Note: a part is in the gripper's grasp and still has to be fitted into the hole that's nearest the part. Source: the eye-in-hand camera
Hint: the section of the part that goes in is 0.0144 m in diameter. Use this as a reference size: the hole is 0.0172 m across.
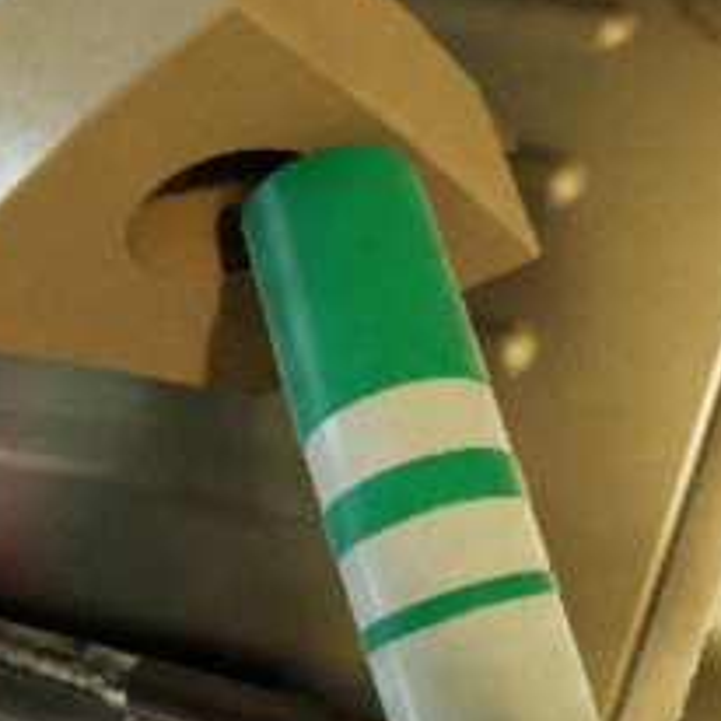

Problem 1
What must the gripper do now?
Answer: Move the part 7.8 mm left. Then push it straight in.
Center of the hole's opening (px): (232, 218)
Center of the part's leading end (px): (329, 199)
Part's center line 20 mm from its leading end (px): (391, 402)
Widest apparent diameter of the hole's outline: 219 px
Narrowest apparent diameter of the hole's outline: 117 px
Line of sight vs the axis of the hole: 54 deg
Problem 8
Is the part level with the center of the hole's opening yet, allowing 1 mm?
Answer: Yes
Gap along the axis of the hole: 0.3 mm
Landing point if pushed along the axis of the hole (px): (329, 196)
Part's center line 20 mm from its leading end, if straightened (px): (388, 404)
